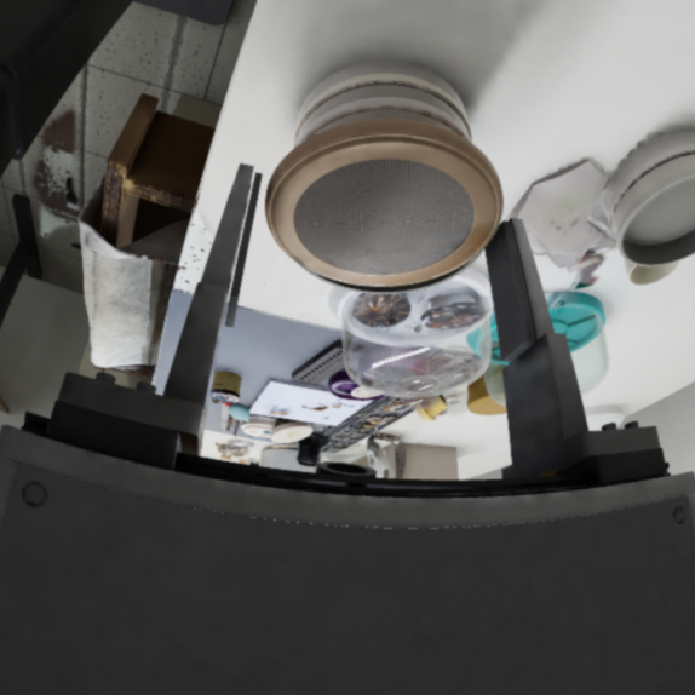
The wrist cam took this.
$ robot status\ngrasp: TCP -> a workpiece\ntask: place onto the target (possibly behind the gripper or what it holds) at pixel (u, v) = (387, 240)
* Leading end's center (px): [384, 211]
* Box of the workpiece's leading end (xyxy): [265, 117, 501, 276]
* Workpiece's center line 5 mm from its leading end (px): [384, 224]
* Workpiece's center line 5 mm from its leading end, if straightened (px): [384, 224]
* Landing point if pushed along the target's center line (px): [384, 208]

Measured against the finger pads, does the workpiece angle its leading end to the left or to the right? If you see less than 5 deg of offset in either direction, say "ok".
ok

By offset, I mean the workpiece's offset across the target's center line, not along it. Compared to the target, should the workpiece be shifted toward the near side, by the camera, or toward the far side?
Toward the far side, 16.1 mm.

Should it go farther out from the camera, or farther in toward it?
Farther out from the camera, 16.1 mm.

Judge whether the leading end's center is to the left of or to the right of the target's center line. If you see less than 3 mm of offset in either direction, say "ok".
ok

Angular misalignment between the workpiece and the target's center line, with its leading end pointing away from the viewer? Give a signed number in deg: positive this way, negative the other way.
0
